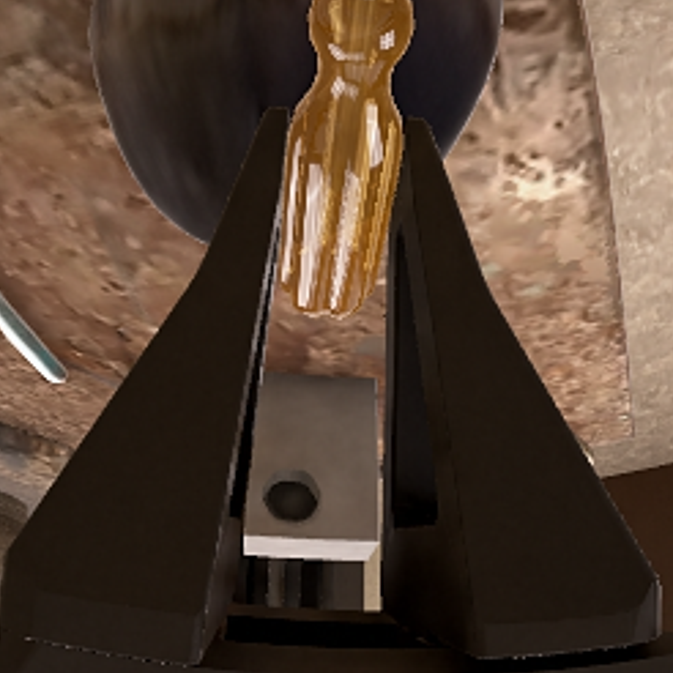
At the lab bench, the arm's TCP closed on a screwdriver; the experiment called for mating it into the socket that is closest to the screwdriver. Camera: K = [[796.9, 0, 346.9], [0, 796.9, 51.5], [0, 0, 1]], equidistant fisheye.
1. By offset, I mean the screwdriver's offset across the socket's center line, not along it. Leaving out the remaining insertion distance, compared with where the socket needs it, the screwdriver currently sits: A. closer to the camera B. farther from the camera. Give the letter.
A
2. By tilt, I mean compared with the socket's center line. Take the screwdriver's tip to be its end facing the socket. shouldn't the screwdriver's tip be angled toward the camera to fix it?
no
